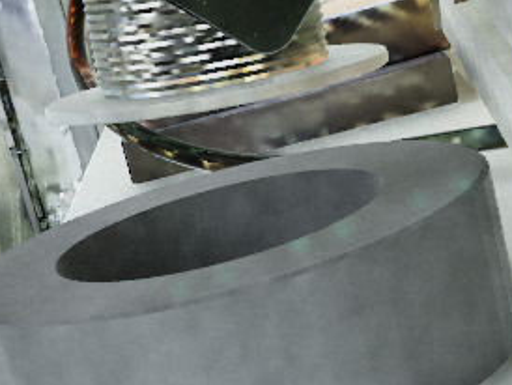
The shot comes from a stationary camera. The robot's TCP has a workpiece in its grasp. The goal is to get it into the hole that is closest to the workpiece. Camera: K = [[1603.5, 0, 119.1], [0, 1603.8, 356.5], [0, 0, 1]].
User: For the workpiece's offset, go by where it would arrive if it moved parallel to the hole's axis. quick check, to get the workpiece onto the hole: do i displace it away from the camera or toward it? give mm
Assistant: away from the camera, 2.8 mm

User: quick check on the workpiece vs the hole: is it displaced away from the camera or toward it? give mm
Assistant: toward the camera, 2.8 mm

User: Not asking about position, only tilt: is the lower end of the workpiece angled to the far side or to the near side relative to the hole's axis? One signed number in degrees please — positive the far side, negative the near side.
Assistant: -2.2

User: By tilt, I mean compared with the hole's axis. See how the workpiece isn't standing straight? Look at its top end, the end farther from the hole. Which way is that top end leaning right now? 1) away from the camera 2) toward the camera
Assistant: 1

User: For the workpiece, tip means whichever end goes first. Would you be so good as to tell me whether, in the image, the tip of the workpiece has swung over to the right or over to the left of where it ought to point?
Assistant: It has swung 5.1° over to the left.
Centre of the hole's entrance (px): [216, 222]
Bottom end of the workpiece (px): [216, 89]

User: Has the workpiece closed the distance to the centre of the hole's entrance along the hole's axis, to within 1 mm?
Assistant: No
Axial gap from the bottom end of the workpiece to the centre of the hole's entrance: 0.0201 m
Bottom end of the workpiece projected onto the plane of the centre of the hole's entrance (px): [249, 217]
